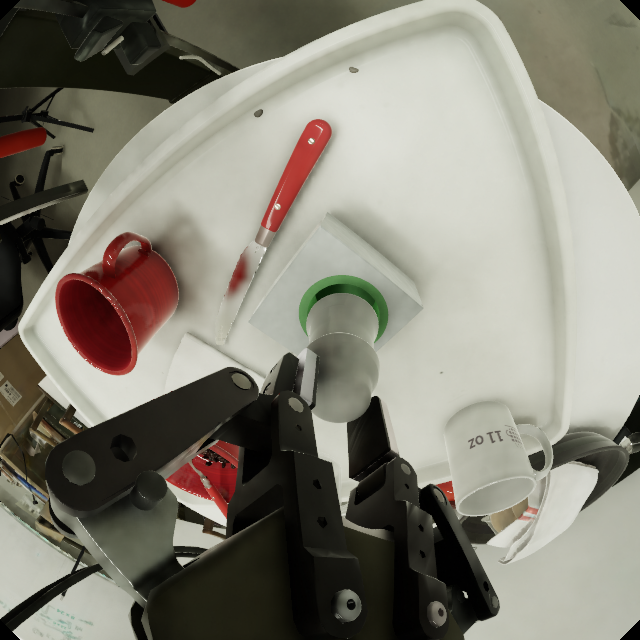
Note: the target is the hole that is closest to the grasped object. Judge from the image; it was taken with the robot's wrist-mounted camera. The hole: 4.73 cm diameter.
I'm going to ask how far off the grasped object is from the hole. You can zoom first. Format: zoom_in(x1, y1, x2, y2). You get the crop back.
zoom_in(240, 300, 450, 510)
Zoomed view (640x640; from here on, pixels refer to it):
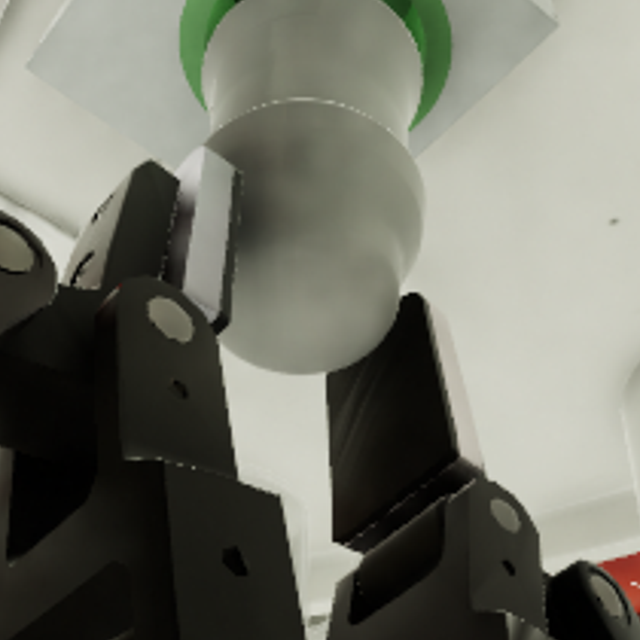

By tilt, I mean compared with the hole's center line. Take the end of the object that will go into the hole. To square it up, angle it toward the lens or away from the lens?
Toward the lens

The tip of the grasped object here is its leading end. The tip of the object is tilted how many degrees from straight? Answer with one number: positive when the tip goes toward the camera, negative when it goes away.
-5°

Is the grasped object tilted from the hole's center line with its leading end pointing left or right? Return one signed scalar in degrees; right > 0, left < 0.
-1

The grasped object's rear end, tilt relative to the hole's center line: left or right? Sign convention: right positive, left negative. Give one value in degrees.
1
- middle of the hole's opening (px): [314, 51]
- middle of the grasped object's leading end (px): [312, 79]
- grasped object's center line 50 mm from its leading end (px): [303, 226]
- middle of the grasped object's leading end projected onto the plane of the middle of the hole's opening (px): [315, 48]
